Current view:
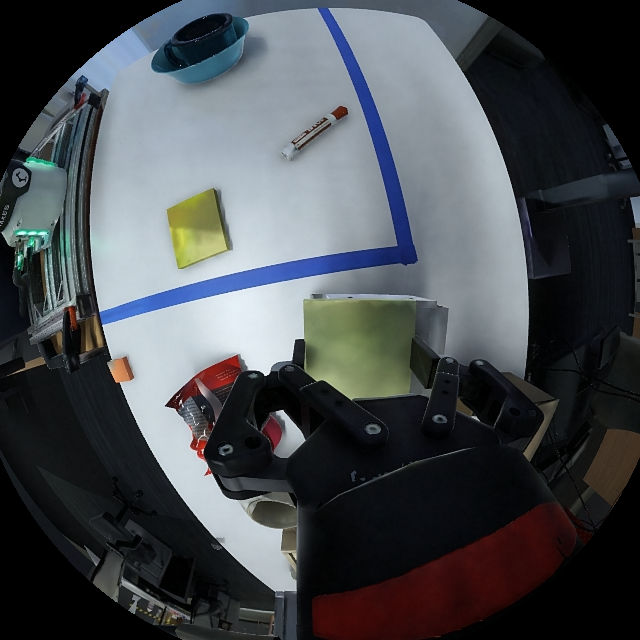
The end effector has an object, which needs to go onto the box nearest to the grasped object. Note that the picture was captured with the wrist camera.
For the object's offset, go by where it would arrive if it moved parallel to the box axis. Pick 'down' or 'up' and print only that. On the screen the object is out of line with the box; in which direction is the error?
up
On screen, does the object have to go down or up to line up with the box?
Down
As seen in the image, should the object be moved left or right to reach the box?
Right
